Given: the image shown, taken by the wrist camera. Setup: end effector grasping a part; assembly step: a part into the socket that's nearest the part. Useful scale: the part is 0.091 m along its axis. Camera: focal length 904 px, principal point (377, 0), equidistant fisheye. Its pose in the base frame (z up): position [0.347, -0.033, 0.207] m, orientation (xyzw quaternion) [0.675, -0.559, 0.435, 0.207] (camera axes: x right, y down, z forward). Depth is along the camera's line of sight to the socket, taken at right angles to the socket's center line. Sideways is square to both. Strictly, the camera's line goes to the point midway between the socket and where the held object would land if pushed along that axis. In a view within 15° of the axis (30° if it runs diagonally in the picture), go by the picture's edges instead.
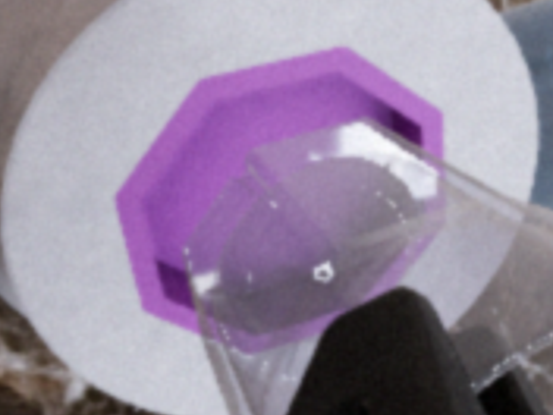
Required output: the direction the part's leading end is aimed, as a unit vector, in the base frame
[0.53, -0.34, -0.78]

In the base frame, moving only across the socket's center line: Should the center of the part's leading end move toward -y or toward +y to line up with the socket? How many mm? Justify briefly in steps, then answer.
Move to the right ≈ -0.9 mm, along [0.54, -0.49, 0.69]
Move away from the viewer ≈ -5.0 mm, along [-0.58, -0.80, -0.11]
y: -0.9 × -0.49 + -5.0 × -0.8 = 4.4 mm
Answer: 4.4 mm +y

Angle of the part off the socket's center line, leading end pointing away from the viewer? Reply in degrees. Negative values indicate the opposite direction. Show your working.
Leading end at (324, 254)
10 mm back along its center line: (342, 276)
If it were straight, that would be at (340, 280)
The difference has a component of 1.8 px toward the viewer
At about 3.44 px/mm, that's 1.8 / 3.44 = 0.5 mm
Its back end leans asin(0.5 / 10) = 3° that way, so its leading end points away from the viewer
Answer: +3

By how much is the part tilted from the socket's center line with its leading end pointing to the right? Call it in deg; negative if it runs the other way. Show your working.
Leading end at (324, 254)
10 mm back along its center line: (342, 276)
If it were straight, that would be at (340, 280)
The difference has a component of 3.7 px to the right
At about 4.66 px/mm, that's 3.7 / 4.66 = 0.8 mm
Its back end leans asin(0.8 / 10) = 5° that way, so its leading end points to the left
Answer: -5

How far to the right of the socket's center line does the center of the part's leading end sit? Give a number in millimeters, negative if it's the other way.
+0.9

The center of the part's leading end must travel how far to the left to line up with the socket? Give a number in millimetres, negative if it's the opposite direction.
+0.9

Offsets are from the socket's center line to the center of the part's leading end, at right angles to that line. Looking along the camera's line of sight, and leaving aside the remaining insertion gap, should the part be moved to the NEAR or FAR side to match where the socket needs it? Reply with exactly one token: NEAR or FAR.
NEAR

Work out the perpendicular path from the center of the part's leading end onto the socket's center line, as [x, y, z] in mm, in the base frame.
[2.4, 4.4, -0.1]

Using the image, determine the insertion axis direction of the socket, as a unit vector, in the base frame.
[0.61, -0.34, -0.72]
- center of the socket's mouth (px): (293, 213)
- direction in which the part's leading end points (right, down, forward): [-0.44, -0.24, 0.87]
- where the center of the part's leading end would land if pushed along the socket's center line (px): (305, 225)
